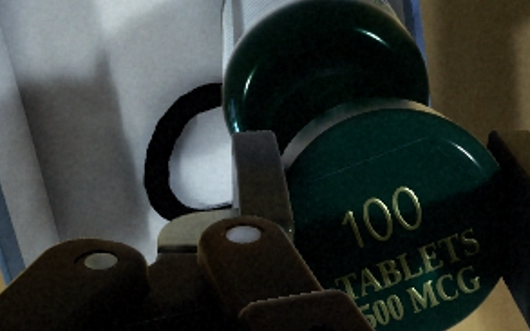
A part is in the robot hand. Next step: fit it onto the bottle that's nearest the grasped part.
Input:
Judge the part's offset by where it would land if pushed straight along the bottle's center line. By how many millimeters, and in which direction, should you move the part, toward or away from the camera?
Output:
3.0 mm away from the camera

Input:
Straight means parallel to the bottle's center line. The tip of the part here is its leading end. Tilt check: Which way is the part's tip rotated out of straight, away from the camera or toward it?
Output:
The tip is rotated 12° away from the camera.

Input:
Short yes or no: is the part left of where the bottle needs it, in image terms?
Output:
No

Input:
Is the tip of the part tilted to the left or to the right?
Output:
The tip is tilted to the left.

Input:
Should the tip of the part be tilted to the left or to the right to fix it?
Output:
The tip should be tilted to the right.

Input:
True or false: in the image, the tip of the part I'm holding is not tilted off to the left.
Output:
False
